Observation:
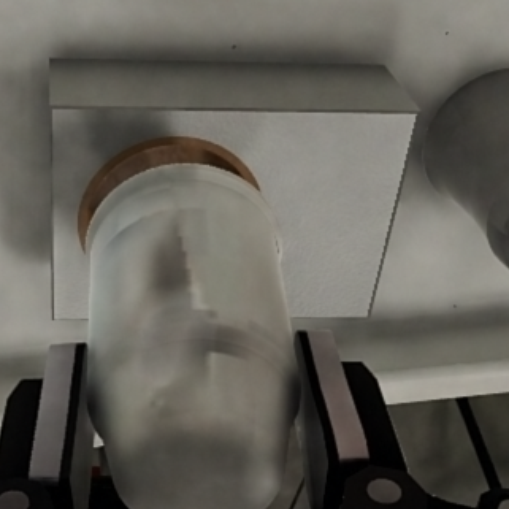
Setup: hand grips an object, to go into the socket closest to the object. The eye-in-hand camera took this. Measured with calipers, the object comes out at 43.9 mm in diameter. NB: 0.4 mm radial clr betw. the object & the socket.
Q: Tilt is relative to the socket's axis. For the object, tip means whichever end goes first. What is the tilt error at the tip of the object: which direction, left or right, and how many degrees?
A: Right, 5°

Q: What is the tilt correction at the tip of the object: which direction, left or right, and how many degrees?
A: Left, 5°

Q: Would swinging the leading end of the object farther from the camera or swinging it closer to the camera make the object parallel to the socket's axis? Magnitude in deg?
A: farther, 1 deg

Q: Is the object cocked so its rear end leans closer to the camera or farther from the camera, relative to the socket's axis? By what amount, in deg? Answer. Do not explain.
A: farther, 1 deg

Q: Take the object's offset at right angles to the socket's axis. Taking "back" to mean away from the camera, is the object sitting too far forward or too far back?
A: too far forward
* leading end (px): [183, 248]
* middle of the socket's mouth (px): [171, 222]
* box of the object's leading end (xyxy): [85, 161, 280, 323]
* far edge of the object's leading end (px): [199, 322]
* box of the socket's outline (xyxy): [86, 145, 254, 292]
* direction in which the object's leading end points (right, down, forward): [-0.01, -0.62, 0.78]
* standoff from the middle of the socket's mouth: 34 mm
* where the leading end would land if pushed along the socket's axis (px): [167, 177]
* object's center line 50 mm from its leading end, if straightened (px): [216, 394]
